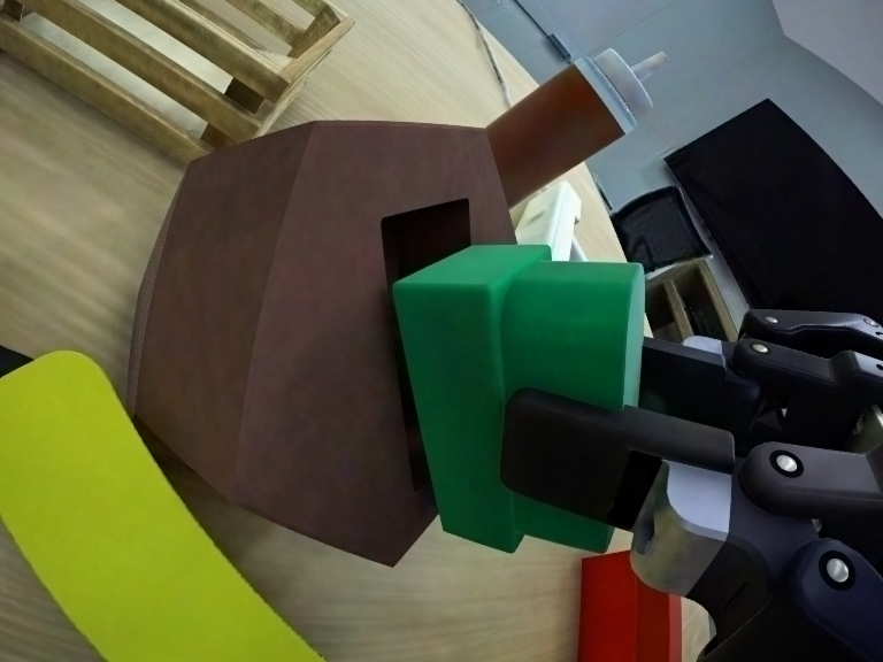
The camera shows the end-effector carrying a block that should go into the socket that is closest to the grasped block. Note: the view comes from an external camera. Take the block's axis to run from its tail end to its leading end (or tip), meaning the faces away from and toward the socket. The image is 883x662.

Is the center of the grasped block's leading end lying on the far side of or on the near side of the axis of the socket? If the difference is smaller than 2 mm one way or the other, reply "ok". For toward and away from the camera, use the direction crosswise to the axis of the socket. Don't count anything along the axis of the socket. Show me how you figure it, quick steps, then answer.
Leading end at (459, 395), socket at (441, 348)
Gap along the axis ≈ 5.8 mm
Pushed straight in, it lands at (437, 390)
Its miss has a component of 6.1 px to the far side
Scale that way ≈ 2.09 px/mm
Offset = 6.1 / 2.09 = 2.9 mm
Answer: Far side

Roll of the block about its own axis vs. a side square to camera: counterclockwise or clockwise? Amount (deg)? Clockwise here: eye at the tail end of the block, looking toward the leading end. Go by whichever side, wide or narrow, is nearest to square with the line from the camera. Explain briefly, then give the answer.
Across its leading end, its midline runs from (438, 261) to (473, 493)
Square to the camera, that would run from (482, 265) to (434, 525)
So it's rolled about 35° counterclockwise
Answer: Counterclockwise, 35°

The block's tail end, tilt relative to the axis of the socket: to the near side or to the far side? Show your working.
If it were straight, the block would be seen about 64° from end-on
It's seen about 61° from end-on
Its tail end leans 64 - 61 = 3° to the near side, so its leading end points to the far side
Answer: Near side

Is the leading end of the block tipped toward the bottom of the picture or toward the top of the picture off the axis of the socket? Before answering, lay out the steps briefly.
Leading end at (459, 395)
10 mm back along its center line: (498, 402)
If it were straight, that would be at (498, 405)
The difference has a component of 3.1 px toward the top of the picture
At about 4.55 px/mm, that's 3.1 / 4.55 = 0.7 mm
Its tail end leans asin(0.7 / 10) = 4° that way, so its leading end points toward the bottom of the picture
Answer: Down

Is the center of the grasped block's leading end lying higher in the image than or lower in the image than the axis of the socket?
Lower

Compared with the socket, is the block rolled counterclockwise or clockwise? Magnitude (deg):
Counterclockwise, 1°

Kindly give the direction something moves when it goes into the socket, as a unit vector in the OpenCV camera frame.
[-0.85, -0.16, 0.50]
